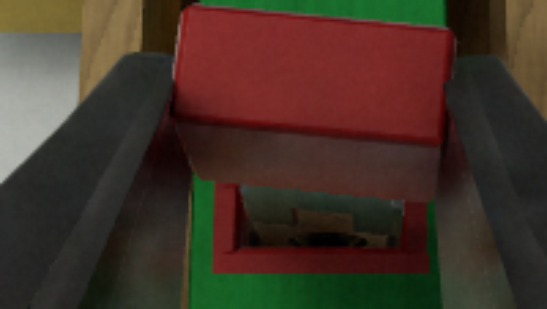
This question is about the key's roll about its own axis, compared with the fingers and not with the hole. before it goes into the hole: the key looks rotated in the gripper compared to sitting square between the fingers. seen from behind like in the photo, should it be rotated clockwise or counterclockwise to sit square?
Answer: counterclockwise
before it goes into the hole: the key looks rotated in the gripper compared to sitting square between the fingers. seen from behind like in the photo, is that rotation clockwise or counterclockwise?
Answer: clockwise
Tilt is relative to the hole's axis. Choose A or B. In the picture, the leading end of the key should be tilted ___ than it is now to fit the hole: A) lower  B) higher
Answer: A
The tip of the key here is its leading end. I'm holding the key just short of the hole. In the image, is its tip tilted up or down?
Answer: Up
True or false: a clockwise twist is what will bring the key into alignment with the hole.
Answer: False
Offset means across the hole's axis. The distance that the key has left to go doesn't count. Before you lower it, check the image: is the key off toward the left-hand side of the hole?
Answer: No
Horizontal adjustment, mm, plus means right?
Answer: -0.9 mm
